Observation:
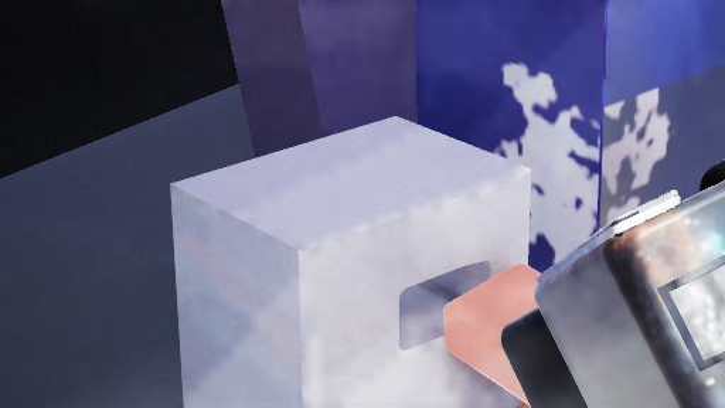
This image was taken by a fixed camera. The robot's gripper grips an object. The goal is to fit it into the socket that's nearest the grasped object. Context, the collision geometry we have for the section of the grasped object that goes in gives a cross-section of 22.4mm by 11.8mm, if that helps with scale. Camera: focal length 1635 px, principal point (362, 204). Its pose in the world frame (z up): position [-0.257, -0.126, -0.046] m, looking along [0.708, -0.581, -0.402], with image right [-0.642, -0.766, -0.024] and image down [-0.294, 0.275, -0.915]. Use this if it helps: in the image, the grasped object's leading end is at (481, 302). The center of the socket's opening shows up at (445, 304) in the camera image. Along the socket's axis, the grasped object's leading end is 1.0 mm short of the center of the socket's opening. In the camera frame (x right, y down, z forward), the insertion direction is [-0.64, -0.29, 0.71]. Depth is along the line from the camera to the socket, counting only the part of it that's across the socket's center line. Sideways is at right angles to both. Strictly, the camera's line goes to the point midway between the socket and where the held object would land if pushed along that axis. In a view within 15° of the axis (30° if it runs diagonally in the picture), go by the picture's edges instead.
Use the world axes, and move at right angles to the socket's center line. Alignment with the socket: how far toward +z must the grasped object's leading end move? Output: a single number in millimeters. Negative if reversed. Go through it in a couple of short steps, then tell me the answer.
Move toward the bottom of the picture ≈ 3.5 mm, along [0.00, 0.60, -0.80]
Move away from the viewer ≈ -8.3 mm, along [0.00, -0.80, -0.60]
z: 3.5 × -0.8 + -8.3 × -0.6 = 2.2 mm
So: 2.2

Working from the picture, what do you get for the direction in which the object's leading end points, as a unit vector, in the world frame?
[0.99, 0.00, 0.12]

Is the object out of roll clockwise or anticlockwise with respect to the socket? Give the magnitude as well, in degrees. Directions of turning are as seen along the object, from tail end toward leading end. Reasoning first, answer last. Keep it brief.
Across its leading end, its midline runs from (440, 327) to (521, 277)
Matched to the socket, that would run from (440, 318) to (520, 286)
So it's rolled about 10° anticlockwise
So: Anticlockwise, 10°

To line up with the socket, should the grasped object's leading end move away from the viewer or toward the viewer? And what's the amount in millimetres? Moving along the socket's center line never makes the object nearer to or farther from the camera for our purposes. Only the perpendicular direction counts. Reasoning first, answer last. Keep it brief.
Leading end at (481, 302), socket at (445, 304)
Gap along the axis ≈ 1.0 mm
Pushed straight in, it lands at (478, 300)
Its miss has a component of 27.4 px away from the viewer
Scale that way ≈ 3.29 px/mm
Offset = 27.4 / 3.29 = 8.3 mm
So: Toward, 8.3 mm

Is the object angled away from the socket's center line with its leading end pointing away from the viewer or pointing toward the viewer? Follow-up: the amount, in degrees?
Toward, 4°

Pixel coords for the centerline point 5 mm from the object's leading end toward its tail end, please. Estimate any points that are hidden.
(499, 313)

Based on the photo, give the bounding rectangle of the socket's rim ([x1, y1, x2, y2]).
[399, 255, 491, 354]

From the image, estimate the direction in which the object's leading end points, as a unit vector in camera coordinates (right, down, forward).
[-0.64, -0.40, 0.65]

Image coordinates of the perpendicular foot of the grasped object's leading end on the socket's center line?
(449, 306)

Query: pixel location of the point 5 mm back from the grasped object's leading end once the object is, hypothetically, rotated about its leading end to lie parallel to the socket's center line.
(499, 310)
